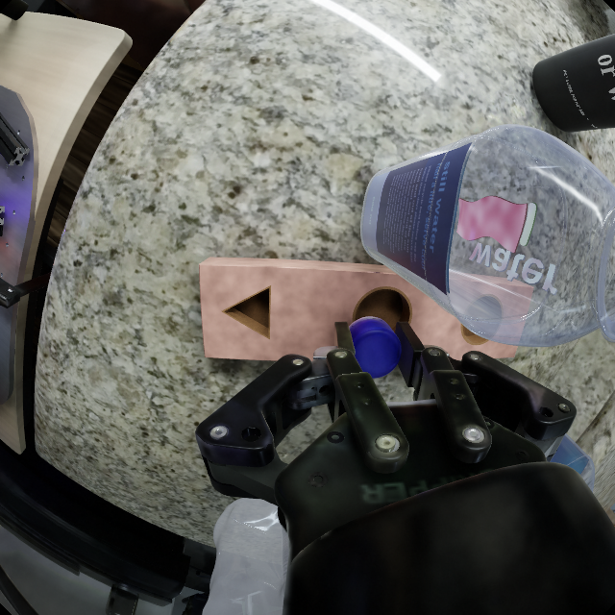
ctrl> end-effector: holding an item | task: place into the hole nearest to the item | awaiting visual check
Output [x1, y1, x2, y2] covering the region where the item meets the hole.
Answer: [310, 270, 460, 420]
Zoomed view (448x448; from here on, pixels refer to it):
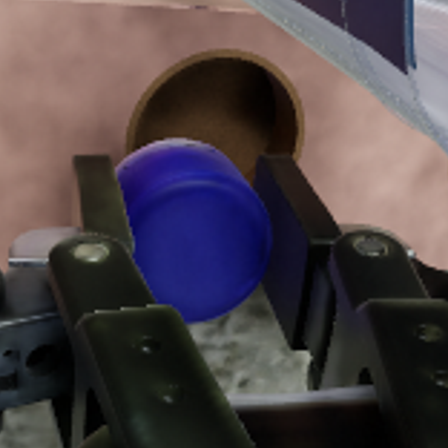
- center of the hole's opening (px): [217, 141]
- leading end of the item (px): [173, 212]
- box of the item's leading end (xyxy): [97, 138, 247, 282]
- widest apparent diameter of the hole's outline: 173 px
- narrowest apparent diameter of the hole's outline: 152 px
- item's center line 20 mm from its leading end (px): [194, 252]
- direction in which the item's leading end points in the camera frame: [0.01, -0.25, 0.97]
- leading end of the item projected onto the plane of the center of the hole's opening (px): [162, 192]

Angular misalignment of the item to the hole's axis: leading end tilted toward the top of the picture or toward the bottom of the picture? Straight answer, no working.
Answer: down

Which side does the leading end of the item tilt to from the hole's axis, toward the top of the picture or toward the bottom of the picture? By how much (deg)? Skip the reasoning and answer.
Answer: down, 5 deg

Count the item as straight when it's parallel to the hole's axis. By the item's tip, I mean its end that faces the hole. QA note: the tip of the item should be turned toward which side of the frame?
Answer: Left

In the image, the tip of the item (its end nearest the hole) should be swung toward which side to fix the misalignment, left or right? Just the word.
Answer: left

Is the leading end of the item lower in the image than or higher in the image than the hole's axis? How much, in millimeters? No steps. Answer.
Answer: lower, 11.2 mm
